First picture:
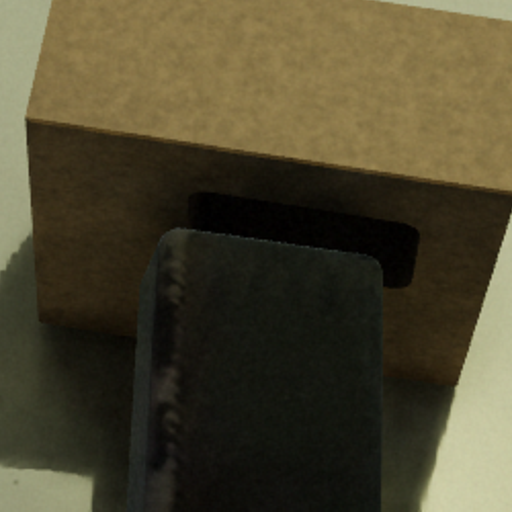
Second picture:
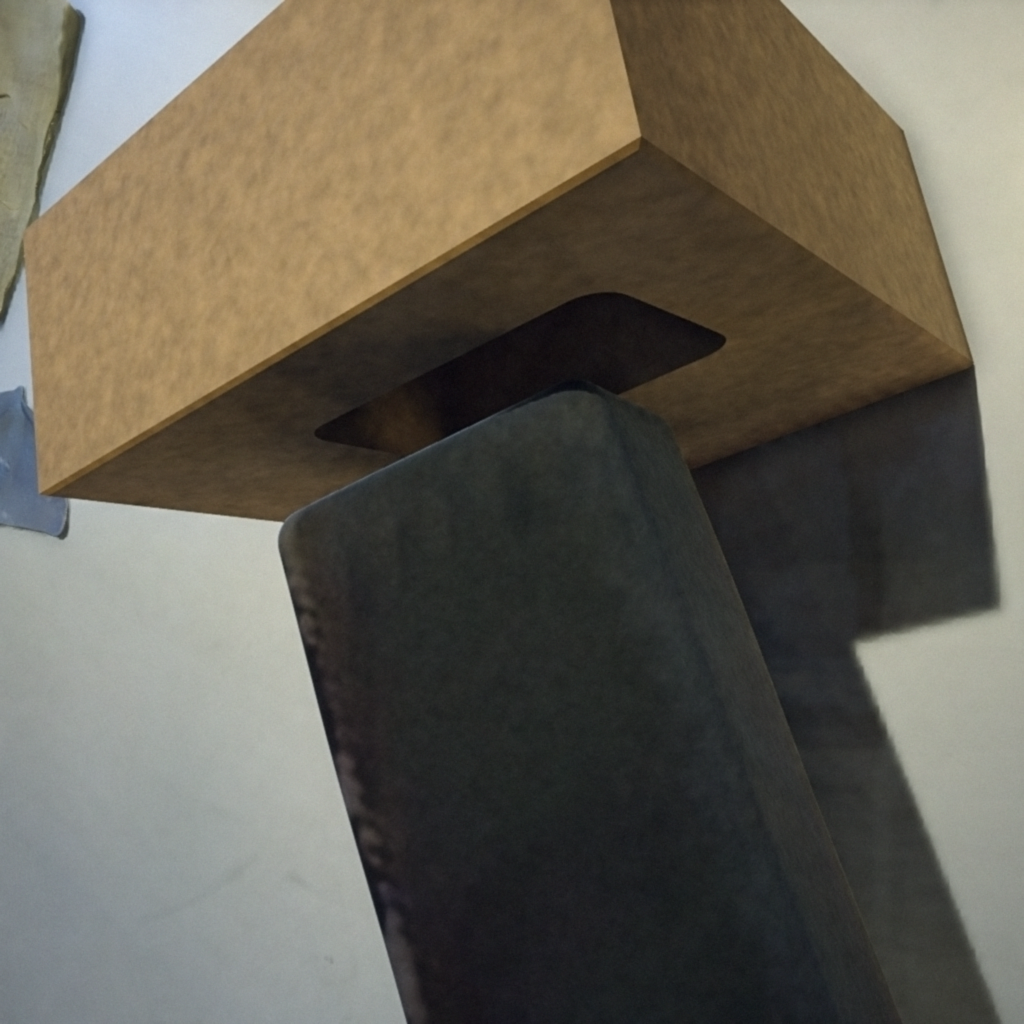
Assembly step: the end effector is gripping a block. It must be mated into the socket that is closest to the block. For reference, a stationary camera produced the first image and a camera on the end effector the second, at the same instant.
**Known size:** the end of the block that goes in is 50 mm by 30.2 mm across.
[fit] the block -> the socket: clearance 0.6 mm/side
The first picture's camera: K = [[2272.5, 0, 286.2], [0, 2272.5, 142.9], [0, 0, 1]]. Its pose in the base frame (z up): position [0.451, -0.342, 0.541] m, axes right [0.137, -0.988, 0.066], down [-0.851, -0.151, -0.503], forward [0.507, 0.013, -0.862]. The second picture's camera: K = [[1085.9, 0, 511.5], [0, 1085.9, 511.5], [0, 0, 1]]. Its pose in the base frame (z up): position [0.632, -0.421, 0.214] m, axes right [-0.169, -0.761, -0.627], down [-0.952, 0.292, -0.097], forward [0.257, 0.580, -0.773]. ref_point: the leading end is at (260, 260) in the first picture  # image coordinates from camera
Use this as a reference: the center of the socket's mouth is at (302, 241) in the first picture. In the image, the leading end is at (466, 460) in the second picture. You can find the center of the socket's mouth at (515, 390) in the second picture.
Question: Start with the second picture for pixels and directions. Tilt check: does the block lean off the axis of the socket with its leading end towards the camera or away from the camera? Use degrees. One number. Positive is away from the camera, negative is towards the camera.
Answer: 1

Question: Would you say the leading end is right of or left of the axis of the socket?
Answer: Left

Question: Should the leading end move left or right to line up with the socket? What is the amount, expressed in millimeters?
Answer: Right, 8.2 mm

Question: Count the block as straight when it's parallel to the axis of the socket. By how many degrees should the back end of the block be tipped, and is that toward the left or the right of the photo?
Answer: 8°, toward the left.

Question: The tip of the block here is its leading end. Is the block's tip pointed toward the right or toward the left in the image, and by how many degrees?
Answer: Toward the left, 8°

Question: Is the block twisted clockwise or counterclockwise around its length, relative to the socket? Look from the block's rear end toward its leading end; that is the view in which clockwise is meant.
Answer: Clockwise

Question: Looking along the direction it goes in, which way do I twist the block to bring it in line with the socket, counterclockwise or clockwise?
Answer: Twist it 11° counterclockwise.

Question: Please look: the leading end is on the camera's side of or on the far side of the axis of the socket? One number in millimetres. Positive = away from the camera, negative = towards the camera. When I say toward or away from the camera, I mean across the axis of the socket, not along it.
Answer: 2.9

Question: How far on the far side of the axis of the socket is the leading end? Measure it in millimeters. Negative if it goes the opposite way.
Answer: 2.9

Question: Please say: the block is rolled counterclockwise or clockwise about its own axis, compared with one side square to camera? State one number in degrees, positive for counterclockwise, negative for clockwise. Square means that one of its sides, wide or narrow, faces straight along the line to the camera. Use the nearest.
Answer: 25
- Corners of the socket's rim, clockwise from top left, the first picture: (188, 188), (425, 225), (409, 291), (184, 256)
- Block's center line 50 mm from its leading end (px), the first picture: (253, 483)
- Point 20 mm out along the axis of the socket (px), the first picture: (289, 322)
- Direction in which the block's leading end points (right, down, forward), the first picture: [0.02, -0.90, 0.44]
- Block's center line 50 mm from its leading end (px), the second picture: (585, 831)
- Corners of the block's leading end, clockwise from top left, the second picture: (269, 517), (572, 360), (654, 406), (386, 535)
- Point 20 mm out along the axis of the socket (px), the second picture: (542, 533)
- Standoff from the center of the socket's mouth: 7.6 mm
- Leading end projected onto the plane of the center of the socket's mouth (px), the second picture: (457, 408)
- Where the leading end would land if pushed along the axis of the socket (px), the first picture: (265, 229)
